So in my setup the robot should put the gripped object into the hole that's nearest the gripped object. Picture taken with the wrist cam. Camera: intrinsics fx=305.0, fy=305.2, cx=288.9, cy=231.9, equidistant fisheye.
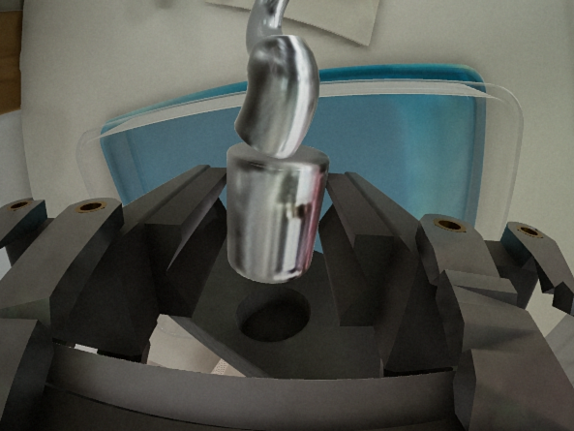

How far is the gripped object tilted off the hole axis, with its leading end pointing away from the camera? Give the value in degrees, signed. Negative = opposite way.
0
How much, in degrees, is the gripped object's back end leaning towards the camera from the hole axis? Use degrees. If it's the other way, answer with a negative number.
0
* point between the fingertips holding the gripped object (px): [275, 199]
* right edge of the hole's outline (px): [310, 305]
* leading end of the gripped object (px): [269, 257]
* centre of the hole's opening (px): [272, 312]
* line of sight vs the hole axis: 43 degrees
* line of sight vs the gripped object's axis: 55 degrees
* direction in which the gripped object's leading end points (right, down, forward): [-0.11, 0.86, 0.50]
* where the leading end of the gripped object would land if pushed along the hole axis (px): [277, 311]
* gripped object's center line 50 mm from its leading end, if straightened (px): [250, 122]
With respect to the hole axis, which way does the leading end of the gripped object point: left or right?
left
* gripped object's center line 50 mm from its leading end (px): [282, 120]
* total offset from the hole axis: 2.3 mm
